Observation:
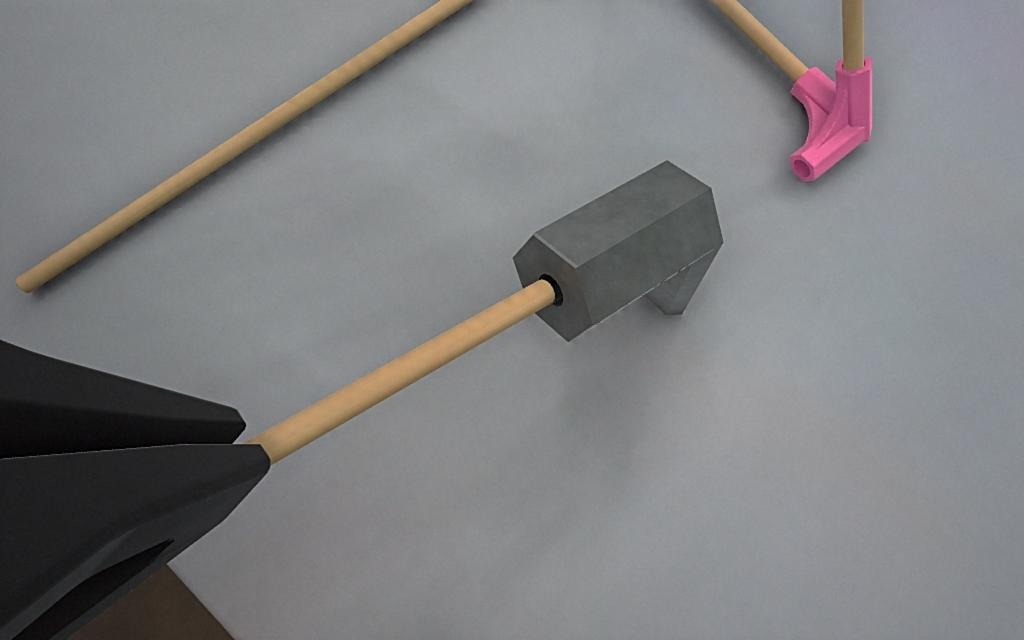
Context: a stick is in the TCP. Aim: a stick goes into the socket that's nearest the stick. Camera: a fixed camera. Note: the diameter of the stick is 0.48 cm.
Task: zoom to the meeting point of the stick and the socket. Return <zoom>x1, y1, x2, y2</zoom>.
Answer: <zoom>400, 250, 620, 470</zoom>
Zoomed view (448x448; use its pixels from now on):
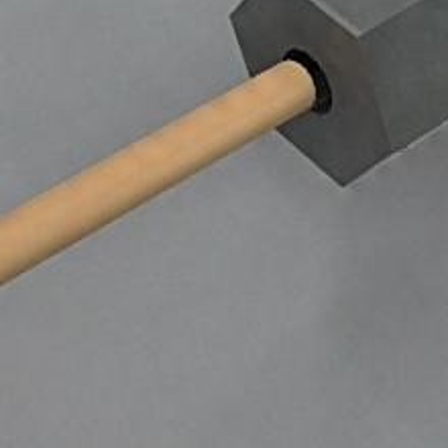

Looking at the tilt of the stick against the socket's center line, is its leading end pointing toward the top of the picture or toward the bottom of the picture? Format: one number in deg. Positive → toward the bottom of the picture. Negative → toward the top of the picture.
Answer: 1

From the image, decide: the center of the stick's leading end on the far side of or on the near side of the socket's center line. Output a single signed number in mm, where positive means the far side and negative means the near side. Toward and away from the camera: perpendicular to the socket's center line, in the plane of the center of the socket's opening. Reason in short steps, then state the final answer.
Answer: Leading end at (298, 83), socket at (307, 81)
Gap along the axis ≈ 2.5 mm
Pushed straight in, it lands at (319, 70)
Its miss has a component of 15.6 px to the near side
Scale that way ≈ 5.44 px/mm
Offset = 15.6 / 5.44 = 2.9 mm
Answer: -2.9
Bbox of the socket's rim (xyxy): [283, 48, 332, 114]
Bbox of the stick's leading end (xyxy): [280, 59, 317, 106]
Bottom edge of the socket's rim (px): (326, 113)
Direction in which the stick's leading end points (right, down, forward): [0.74, -0.42, 0.53]
